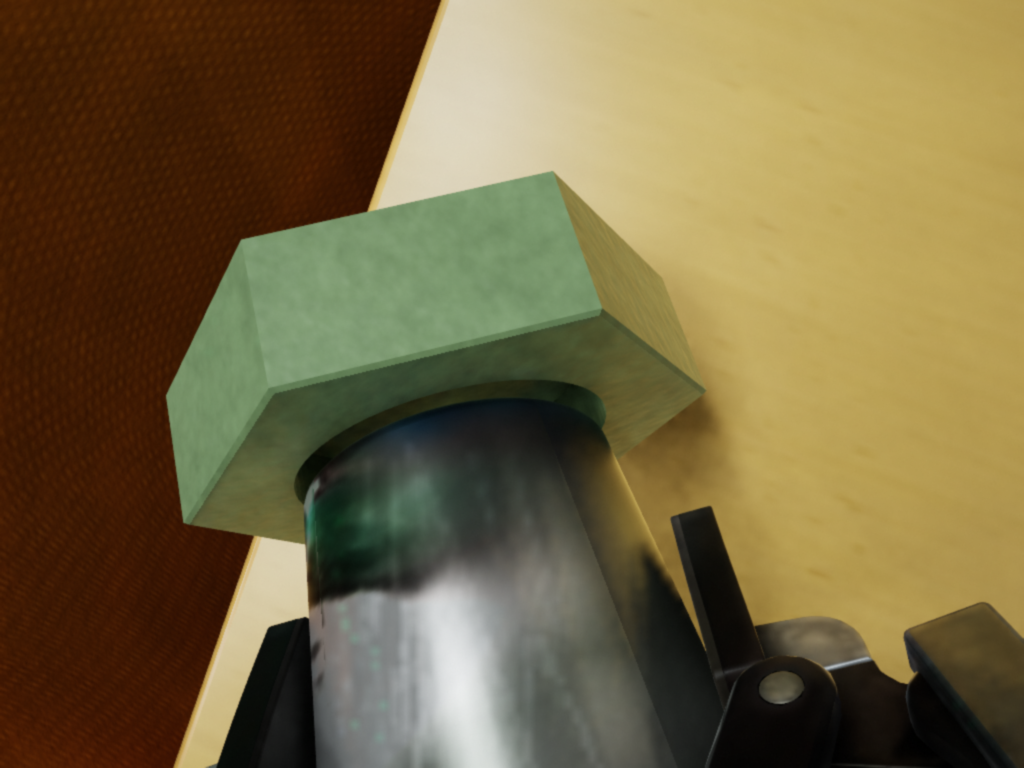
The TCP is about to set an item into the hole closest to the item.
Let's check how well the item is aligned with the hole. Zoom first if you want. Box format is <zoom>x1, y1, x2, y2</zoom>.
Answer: <zoom>0, 208, 560, 768</zoom>
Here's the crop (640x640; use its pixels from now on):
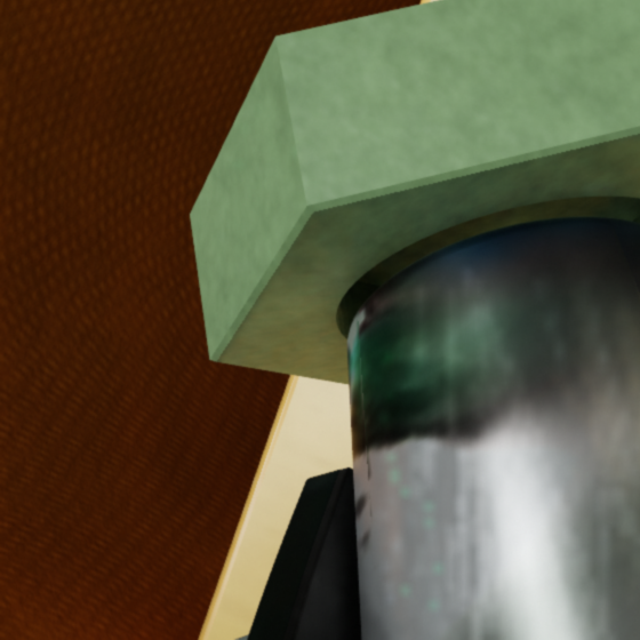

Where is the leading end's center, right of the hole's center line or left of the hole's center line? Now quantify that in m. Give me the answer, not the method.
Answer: 0.0004 m left

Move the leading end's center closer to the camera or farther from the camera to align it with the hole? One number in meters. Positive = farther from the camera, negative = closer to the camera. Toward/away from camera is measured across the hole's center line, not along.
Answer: 0.0003

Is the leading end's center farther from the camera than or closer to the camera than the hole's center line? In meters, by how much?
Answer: 0.0003 m closer

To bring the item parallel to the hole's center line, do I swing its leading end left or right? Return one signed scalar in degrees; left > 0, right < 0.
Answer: 1

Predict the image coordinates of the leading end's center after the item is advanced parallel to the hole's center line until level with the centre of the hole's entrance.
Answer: (516, 285)

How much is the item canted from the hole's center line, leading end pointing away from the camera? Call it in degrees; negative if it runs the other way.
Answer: 5

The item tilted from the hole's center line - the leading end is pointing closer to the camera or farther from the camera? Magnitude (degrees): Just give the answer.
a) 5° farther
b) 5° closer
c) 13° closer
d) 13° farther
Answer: a

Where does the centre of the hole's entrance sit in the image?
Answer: (519, 285)

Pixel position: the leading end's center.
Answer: (521, 302)

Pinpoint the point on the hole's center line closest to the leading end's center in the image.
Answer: (523, 302)

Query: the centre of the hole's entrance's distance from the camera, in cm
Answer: 17.4 cm
